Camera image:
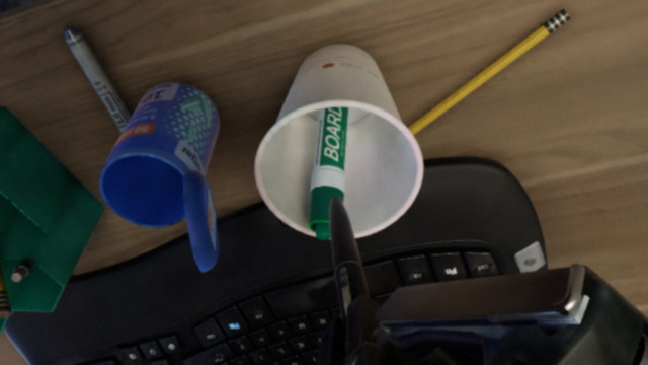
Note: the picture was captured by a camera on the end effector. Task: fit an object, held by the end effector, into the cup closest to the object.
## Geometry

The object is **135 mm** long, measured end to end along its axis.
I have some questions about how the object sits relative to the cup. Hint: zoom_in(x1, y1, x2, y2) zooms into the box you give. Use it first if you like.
zoom_in(230, 0, 560, 330)
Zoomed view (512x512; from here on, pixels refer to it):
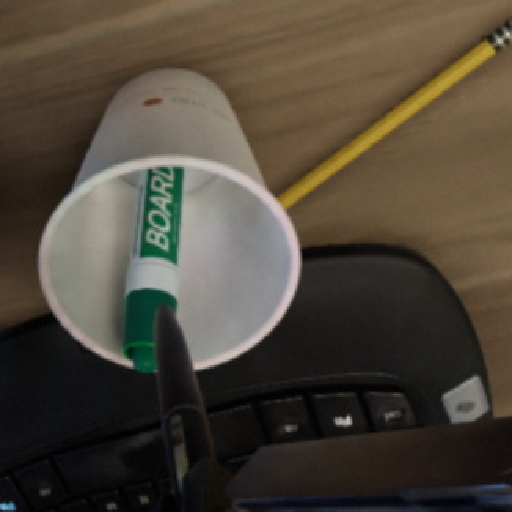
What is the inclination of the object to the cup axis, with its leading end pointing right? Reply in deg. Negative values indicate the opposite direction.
-4
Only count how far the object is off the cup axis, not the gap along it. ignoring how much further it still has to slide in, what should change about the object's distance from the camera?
make it farther
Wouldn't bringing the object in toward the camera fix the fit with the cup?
No
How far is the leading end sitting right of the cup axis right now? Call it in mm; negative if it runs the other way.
-2
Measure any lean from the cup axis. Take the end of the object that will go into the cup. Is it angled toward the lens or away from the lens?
Away from the lens
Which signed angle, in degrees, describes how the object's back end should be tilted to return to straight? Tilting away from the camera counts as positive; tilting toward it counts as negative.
+16°
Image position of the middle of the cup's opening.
x=168, y=274
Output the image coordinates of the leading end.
x=164, y=311
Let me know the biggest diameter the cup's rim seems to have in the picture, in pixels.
242 px
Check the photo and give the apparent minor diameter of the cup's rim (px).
198 px
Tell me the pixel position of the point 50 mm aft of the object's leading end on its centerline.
x=177, y=385
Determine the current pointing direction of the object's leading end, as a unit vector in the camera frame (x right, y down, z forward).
[-0.05, -0.35, 0.94]
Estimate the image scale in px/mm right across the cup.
2.9
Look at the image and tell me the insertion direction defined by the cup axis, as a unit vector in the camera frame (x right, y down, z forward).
[0.02, -0.59, 0.80]
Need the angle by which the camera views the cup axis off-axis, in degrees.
36°
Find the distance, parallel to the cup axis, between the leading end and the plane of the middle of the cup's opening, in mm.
28 mm
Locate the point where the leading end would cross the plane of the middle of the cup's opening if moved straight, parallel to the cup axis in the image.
x=164, y=260
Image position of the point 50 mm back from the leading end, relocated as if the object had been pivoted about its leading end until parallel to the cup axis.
x=164, y=429
